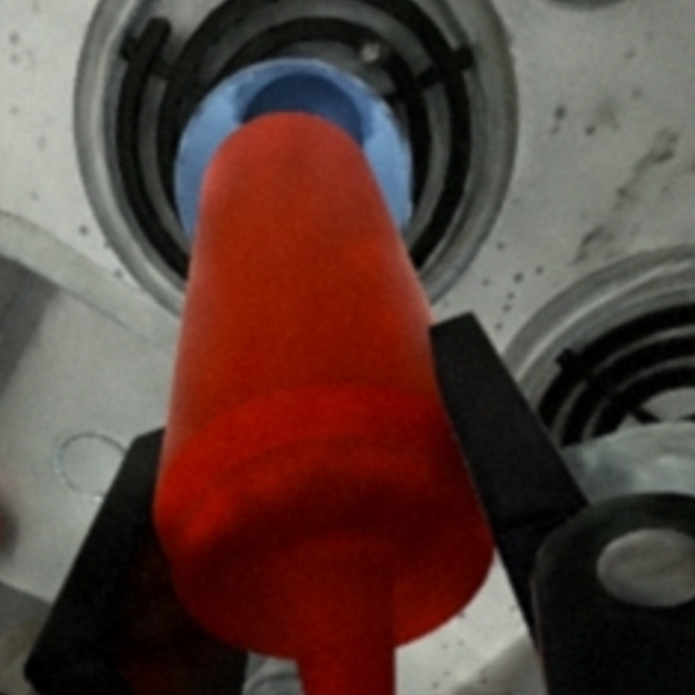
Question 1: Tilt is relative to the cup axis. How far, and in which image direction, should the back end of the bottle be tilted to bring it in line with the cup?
5° to the left
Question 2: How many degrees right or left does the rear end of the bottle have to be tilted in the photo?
5° left.
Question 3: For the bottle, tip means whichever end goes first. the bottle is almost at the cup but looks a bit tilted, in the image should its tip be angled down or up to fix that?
its tip should be angled down.
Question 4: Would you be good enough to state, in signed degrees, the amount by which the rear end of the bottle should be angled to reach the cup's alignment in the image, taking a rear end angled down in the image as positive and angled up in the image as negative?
-11°
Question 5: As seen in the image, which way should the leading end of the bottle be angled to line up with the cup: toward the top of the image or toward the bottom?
bottom
